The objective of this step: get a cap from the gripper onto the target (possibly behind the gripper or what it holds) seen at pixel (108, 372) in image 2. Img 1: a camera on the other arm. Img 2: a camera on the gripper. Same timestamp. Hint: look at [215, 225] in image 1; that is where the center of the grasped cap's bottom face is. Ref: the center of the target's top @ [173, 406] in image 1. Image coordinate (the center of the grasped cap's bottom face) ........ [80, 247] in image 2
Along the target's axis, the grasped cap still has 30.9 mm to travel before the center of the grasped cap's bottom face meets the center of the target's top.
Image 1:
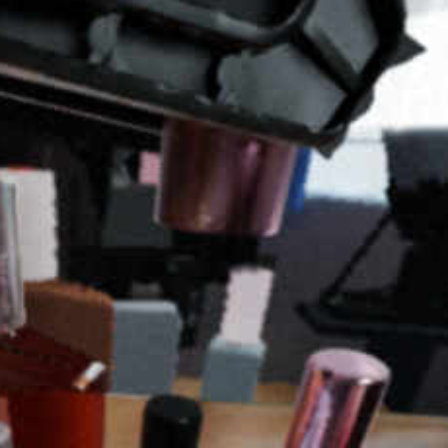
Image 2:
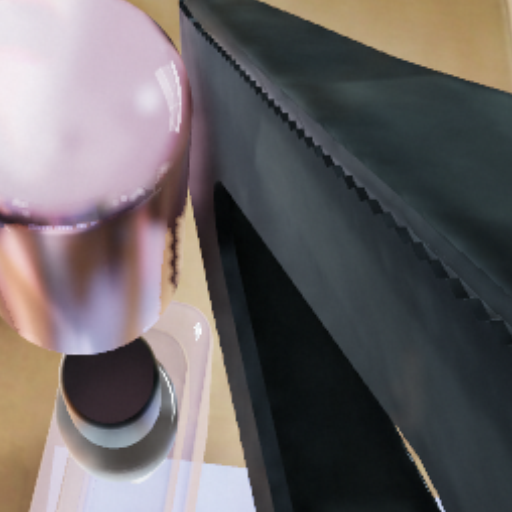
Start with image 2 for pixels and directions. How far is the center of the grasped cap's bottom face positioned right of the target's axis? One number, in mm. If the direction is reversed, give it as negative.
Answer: -0.1
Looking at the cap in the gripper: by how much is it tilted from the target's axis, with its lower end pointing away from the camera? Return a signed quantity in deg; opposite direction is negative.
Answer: 1
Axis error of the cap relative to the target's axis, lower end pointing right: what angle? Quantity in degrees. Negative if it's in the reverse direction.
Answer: -1
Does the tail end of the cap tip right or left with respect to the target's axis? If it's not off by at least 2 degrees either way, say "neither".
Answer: neither
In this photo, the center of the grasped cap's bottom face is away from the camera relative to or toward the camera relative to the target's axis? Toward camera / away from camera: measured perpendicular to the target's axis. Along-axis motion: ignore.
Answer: away
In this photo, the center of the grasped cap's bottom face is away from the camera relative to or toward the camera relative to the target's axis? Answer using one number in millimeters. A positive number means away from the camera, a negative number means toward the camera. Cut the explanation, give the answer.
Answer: 3.0
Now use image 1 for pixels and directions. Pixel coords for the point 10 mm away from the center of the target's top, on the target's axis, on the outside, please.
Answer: [180, 355]
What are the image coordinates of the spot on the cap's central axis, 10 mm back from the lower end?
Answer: [227, 148]
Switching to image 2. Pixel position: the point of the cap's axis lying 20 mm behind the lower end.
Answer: [66, 153]
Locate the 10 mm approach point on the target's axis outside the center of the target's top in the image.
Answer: [103, 346]
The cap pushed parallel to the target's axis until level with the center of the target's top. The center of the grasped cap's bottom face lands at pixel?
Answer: [101, 345]
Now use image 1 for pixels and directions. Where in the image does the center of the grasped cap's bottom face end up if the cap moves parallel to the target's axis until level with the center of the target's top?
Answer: [187, 404]
